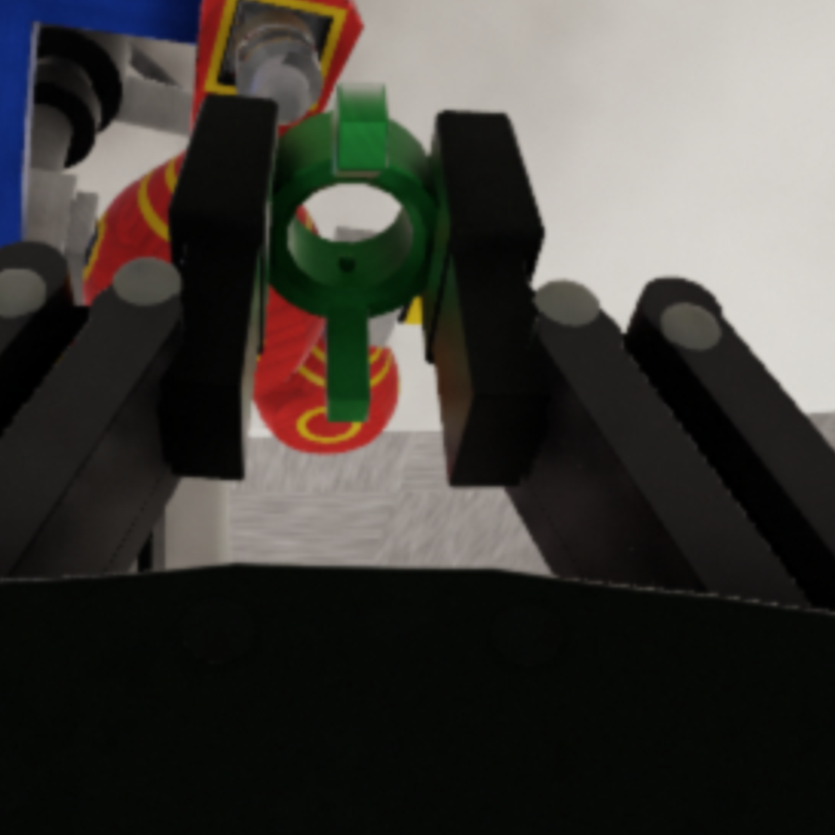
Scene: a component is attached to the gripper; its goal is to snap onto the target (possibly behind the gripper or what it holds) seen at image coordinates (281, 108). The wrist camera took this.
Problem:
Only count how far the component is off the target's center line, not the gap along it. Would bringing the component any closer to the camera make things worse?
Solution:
Yes
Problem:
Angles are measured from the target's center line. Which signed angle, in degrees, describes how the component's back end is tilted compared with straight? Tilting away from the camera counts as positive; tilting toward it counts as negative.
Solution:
-9°
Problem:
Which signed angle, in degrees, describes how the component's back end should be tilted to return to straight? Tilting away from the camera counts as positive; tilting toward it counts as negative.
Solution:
+9°
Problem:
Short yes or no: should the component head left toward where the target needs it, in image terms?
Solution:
Yes
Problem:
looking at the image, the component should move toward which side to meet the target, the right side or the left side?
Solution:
the left side
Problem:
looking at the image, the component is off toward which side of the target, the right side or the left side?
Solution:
the right side
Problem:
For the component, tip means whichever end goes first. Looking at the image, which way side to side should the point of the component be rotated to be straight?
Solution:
Left
